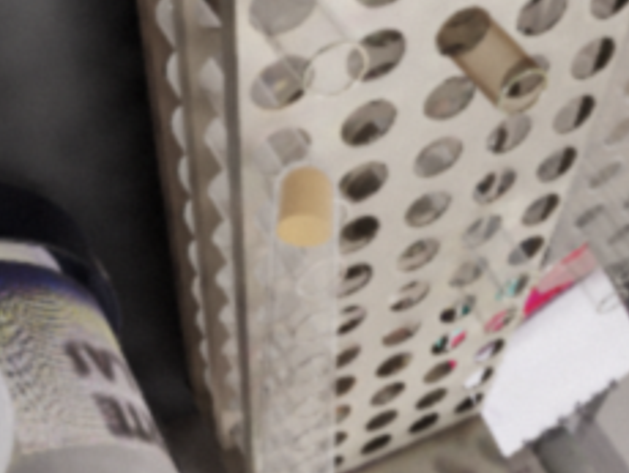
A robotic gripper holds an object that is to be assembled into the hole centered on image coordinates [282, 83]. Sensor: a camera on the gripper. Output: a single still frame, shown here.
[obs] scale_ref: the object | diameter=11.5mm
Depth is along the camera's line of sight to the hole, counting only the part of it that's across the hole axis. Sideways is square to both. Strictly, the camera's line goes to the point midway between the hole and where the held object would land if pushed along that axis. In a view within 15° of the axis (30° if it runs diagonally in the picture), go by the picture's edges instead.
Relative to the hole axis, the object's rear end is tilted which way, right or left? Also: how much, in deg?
27 degrees left

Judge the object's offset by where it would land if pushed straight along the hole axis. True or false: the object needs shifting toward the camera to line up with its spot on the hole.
True

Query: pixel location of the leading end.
(306, 166)

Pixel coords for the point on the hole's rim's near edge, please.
(269, 63)

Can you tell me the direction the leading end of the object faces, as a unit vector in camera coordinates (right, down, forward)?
[0.04, -0.92, 0.38]

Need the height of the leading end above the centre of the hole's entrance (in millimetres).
15.3

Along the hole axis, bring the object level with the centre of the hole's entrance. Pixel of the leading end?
(270, 112)

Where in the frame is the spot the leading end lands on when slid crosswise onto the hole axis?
(320, 137)
